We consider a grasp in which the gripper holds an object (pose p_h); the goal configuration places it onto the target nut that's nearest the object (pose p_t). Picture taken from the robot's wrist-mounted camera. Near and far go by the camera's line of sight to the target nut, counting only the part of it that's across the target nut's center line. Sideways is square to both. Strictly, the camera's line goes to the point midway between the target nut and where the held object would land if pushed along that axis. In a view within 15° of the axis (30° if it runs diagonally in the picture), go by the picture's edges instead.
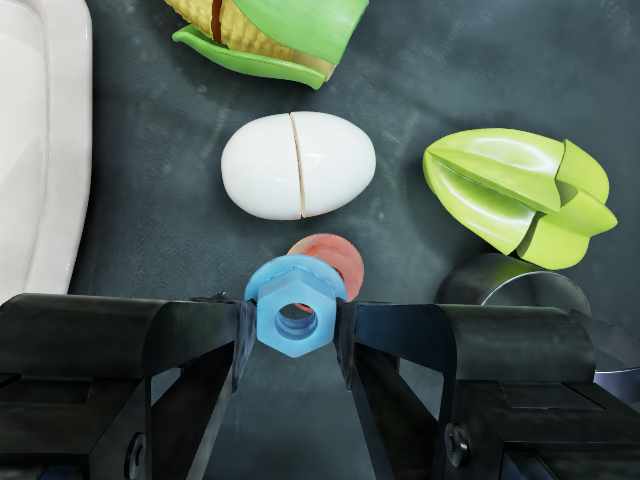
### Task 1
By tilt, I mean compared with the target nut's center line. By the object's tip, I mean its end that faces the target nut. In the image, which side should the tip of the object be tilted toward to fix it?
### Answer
Left
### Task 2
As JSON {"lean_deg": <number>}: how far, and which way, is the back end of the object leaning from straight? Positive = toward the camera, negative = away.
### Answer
{"lean_deg": -7.2}
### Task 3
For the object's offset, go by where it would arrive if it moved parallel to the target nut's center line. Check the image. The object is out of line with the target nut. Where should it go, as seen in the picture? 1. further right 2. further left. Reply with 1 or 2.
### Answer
1
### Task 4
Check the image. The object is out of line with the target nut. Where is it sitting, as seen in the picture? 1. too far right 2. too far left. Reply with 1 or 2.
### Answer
2
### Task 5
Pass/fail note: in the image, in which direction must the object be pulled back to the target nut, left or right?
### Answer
Right
